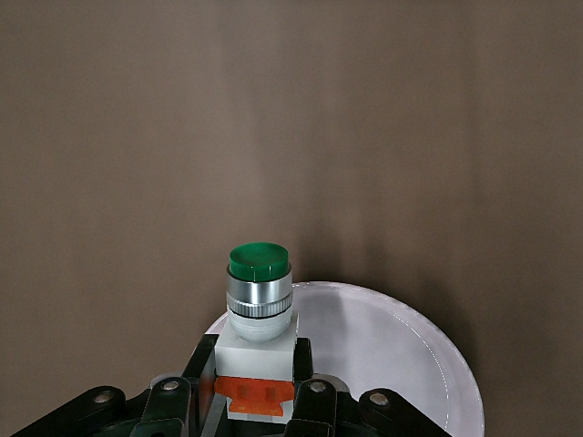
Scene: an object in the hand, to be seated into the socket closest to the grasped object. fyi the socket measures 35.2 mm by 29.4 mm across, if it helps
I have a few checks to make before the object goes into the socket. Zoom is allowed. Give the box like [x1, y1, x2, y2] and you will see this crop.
[140, 97, 480, 437]
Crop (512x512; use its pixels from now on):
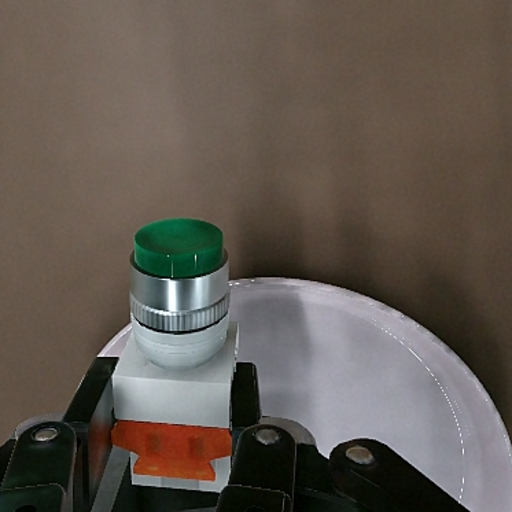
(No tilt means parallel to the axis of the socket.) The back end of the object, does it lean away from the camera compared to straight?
No
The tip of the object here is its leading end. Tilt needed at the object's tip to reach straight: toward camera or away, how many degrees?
Toward, 11°
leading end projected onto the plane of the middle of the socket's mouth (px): (189, 505)
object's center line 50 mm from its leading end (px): (180, 339)
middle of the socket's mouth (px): (170, 478)
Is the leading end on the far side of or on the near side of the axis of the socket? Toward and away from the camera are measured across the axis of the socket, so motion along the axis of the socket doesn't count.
near side
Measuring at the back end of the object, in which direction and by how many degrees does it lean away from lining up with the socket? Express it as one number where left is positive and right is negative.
-7°
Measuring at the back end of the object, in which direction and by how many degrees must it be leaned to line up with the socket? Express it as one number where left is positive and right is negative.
+7°
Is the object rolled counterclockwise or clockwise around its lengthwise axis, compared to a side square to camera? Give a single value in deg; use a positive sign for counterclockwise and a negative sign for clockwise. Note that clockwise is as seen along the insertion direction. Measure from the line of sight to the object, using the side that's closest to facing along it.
-11
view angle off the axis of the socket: 53 degrees
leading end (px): (183, 475)
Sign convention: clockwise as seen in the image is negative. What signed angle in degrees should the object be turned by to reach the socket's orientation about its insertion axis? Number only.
3
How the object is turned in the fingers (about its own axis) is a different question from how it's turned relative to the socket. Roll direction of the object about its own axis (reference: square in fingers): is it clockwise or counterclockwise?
clockwise
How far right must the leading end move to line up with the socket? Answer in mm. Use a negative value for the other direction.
-4
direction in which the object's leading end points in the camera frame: [-0.01, 0.94, 0.33]
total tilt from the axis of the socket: 13 degrees
